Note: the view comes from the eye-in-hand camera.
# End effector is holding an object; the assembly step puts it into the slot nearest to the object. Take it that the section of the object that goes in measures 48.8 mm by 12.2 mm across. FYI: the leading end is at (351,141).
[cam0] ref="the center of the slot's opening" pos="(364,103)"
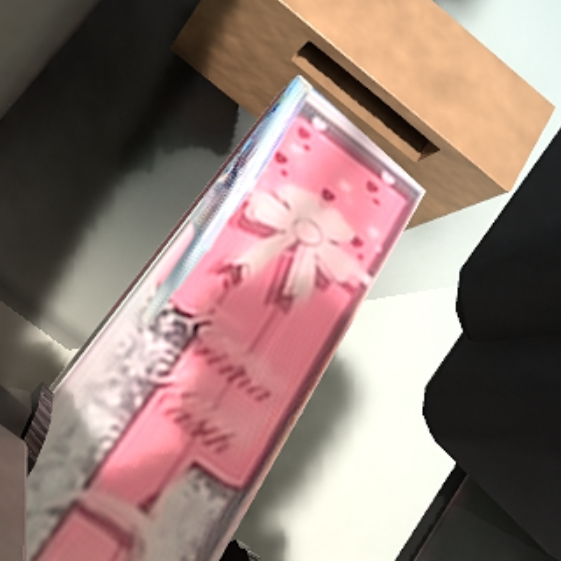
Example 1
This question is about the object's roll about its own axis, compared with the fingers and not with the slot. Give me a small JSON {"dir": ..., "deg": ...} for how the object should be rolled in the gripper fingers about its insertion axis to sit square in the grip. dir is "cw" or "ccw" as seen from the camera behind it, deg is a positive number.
{"dir": "ccw", "deg": 2}
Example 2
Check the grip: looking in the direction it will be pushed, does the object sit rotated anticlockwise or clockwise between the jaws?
It sits rotated clockwise between the jaws.
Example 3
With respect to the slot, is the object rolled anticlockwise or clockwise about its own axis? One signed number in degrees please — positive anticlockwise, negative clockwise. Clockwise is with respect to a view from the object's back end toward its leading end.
-1
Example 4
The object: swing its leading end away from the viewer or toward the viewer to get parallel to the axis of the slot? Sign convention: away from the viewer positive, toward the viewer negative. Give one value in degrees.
-11
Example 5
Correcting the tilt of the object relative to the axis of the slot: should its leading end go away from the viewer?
no
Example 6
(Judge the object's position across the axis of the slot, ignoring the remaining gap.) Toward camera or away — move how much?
3.4 mm away from the camera.
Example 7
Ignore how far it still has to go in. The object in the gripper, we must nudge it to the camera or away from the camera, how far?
Away from the camera, 3.4 mm.
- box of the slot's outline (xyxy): [289, 39, 441, 163]
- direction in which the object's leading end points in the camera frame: [0.53, -0.69, 0.49]
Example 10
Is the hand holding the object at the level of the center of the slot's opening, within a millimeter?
no
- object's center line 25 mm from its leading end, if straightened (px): (308,208)
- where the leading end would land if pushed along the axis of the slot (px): (376,103)
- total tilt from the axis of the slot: 11°
